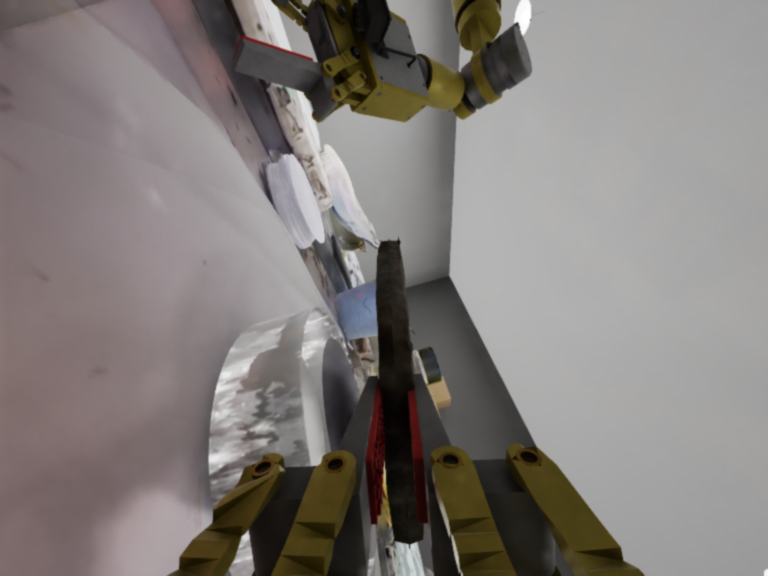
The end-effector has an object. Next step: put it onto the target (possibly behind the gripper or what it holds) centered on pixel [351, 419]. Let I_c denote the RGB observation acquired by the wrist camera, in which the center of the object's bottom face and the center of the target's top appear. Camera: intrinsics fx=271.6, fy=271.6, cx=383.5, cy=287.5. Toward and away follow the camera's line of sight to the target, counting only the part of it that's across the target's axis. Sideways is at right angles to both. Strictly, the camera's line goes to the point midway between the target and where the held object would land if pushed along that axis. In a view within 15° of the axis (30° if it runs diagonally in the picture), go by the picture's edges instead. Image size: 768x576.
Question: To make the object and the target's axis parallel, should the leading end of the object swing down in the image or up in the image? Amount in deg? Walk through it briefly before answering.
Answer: Leading end at [387, 375]
10 mm back along its center line: [400, 374]
If it were straight, that would be at [399, 372]
The difference has a component of 2.7 px down in the image
At about 1.31 px/mm, that's 2.7 / 1.31 = 2.1 mm
Its back end leans asin(2.1 / 10) = 12° that way, so its leading end points up in the image
=> Down, 12°
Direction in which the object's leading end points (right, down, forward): [-1.00, 0.07, 0.05]
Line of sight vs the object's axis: 87°
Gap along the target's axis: 37.5 mm
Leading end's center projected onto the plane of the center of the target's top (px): [342, 388]
